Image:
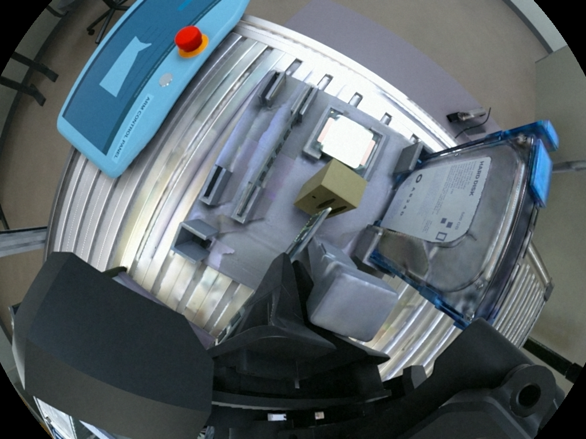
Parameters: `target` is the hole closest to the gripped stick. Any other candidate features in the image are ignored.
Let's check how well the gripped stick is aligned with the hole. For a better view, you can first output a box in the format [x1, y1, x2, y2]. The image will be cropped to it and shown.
[200, 140, 420, 360]
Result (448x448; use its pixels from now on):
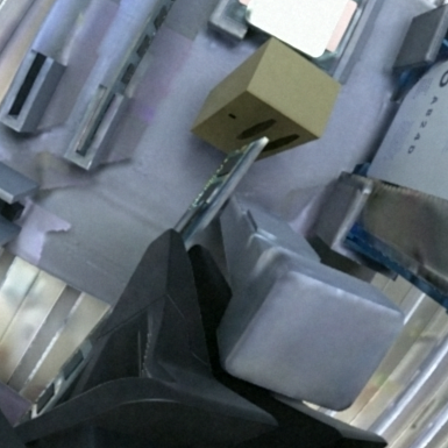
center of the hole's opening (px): (255, 130)
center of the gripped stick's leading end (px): (247, 146)
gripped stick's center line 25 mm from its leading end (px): (206, 201)
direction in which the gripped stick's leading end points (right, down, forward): [0.60, -0.74, 0.31]
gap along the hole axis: 7 mm
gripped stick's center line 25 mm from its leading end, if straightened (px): (217, 209)
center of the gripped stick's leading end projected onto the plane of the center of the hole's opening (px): (254, 130)
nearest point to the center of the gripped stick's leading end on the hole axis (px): (247, 146)
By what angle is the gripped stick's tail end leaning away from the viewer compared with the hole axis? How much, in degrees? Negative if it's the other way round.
-3
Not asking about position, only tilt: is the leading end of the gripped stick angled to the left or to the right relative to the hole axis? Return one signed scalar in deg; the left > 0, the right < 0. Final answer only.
-11
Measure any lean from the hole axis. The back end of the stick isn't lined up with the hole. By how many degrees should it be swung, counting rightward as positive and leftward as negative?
+11°
